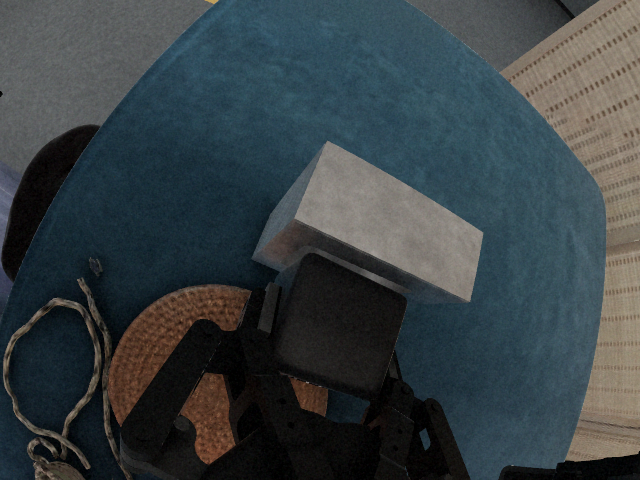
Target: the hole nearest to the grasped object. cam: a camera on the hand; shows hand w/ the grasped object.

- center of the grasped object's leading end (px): x=336, y=280
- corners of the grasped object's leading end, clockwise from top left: x=278, y=270, x=311, y=248, x=409, y=292, x=352, y=301
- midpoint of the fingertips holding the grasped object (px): x=322, y=322
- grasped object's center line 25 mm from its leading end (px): x=322, y=323
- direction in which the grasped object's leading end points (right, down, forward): [0.32, -0.88, 0.36]
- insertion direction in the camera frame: [0.34, -0.90, 0.29]
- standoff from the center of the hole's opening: 3.0 mm
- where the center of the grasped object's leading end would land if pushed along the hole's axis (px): x=338, y=275
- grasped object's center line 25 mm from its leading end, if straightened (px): x=321, y=323

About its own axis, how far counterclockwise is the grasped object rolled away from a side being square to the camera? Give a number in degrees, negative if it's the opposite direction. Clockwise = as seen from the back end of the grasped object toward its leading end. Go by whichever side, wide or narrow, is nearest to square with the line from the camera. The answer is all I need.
-20

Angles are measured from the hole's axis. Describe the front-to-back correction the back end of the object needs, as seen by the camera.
Leaning away from the camera

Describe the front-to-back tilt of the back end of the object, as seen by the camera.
Leaning toward the camera

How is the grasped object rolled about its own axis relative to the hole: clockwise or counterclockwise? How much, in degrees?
0°

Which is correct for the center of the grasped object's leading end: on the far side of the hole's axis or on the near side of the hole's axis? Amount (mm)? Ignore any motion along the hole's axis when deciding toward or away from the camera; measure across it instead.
Unclear from this view: probably between 7.0 mm to the near side and 4.0 mm to the far side. I'd look again from closer, or from another side.
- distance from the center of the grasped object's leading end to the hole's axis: 0.5 mm
